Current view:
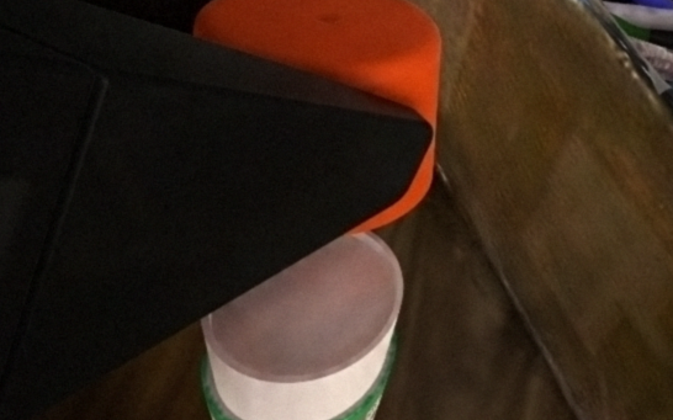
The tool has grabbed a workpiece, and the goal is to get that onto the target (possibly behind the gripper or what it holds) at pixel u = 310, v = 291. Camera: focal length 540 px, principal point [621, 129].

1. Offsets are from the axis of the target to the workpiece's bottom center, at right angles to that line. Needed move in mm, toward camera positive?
14.1 mm
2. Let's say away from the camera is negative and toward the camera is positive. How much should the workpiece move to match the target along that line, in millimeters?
+14.1 mm
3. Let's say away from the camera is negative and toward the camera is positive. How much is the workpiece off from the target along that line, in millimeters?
-14.1 mm
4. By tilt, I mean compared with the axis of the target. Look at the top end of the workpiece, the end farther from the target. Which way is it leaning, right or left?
Left
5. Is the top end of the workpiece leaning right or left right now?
Left
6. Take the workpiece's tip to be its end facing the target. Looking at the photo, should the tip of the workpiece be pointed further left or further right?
It should be pointed further left.
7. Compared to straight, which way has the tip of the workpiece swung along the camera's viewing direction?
Toward the camera
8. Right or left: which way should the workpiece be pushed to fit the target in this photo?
It should be pushed to the left.
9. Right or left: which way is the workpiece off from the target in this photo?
It's off to the right.
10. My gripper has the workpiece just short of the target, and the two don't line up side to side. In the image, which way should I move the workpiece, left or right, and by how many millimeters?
Left, 1.8 mm
